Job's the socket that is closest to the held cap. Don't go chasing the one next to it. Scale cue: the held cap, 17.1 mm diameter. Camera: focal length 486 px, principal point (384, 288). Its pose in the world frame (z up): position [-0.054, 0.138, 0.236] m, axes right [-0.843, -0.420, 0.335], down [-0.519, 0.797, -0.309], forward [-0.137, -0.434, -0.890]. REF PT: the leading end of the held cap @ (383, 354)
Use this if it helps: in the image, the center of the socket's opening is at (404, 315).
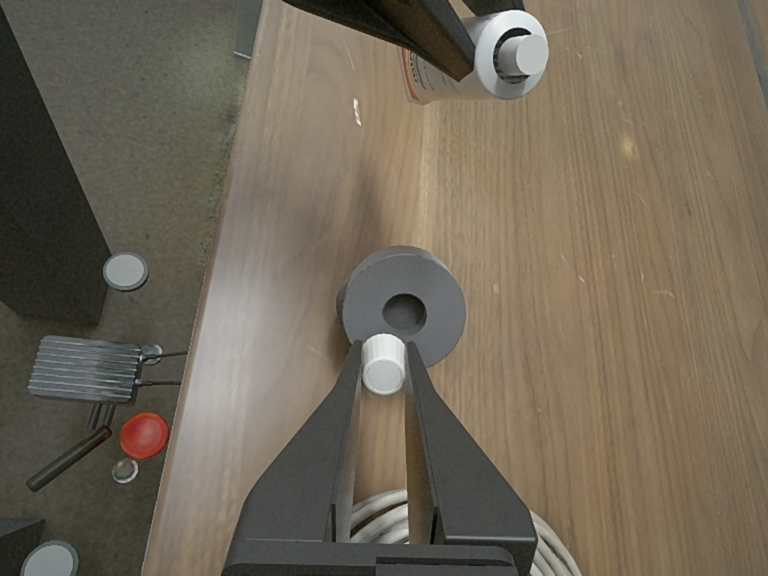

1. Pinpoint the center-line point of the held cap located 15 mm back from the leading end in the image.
(384, 374)
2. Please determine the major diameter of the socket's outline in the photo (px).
46 px
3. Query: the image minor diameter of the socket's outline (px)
43 px
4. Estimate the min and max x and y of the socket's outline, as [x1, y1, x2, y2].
[381, 293, 427, 337]
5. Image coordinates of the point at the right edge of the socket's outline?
(426, 312)
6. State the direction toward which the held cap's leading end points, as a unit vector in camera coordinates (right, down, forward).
[0.00, -0.31, 0.95]
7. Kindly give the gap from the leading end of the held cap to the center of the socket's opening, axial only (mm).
35.0 mm
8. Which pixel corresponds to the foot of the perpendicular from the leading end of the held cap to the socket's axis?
(409, 342)
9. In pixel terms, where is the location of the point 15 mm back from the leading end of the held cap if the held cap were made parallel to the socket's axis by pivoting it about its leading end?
(384, 370)
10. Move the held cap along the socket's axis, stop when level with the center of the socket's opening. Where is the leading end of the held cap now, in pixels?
(382, 325)
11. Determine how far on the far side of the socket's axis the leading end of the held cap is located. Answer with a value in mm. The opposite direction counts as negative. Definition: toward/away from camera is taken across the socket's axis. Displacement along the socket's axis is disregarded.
+3.4
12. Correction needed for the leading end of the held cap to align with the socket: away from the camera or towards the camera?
Towards
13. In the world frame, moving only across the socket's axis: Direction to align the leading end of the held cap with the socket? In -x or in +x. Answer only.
-x
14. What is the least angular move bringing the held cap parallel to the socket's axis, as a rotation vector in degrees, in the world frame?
[4, 2, -1]
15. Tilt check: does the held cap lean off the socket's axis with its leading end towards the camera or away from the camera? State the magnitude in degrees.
Towards, 5°
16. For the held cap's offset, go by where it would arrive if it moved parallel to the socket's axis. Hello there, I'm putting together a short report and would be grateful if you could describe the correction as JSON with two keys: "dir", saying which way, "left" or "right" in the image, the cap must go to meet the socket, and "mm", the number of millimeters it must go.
{"dir": "right", "mm": 9.9}
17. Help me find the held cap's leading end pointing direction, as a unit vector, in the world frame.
[0.03, -0.66, -0.75]
